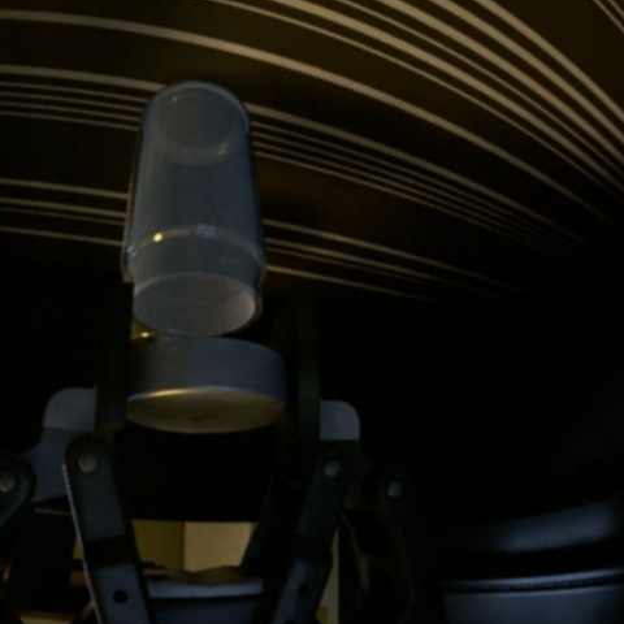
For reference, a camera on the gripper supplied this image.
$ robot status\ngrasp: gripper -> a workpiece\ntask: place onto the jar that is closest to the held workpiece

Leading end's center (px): (204, 369)
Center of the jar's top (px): (193, 276)
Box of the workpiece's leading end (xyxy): [122, 336, 285, 393]
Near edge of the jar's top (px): (193, 231)
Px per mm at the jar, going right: 3.4
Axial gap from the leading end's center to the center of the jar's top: 28.0 mm
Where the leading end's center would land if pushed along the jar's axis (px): (204, 282)
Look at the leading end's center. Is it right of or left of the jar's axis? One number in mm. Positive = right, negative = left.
3.2
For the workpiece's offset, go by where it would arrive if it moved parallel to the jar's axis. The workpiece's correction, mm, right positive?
-3.2 mm
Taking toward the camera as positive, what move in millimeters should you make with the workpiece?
3.3 mm
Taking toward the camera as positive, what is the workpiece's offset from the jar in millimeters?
-3.3 mm
